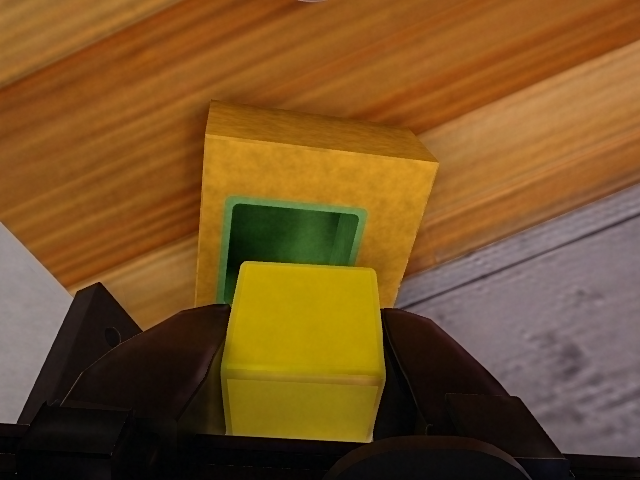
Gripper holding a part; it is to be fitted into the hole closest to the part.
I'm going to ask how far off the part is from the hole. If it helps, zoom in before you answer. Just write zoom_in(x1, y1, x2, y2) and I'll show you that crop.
zoom_in(120, 110, 490, 480)
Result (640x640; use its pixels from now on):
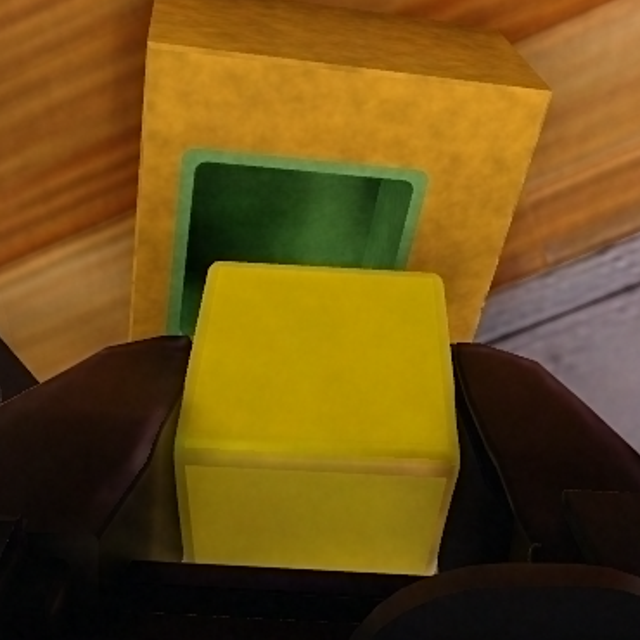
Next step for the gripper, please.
Tilt the part's rear end 10 degrees right and 7 degrees to the near side, pivoting on its leading end. Twist it 7 degrees clockwise, as seen from its rear end. Shift the part 2.3 mm left and 2.6 mm to the near side. Then push it straight in.
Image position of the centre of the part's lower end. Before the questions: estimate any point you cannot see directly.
(322, 337)
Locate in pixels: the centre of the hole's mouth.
(292, 260)
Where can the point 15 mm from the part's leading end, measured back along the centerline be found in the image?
(317, 425)
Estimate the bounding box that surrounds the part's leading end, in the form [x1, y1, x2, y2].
[209, 254, 443, 407]
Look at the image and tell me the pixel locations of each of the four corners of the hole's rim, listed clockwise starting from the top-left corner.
(195, 160), (415, 181), (374, 345), (178, 335)
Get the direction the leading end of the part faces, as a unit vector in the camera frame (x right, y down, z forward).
[0.02, -0.64, 0.77]
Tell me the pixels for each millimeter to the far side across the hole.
5.4
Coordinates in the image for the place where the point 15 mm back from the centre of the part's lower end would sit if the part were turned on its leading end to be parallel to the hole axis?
(336, 413)
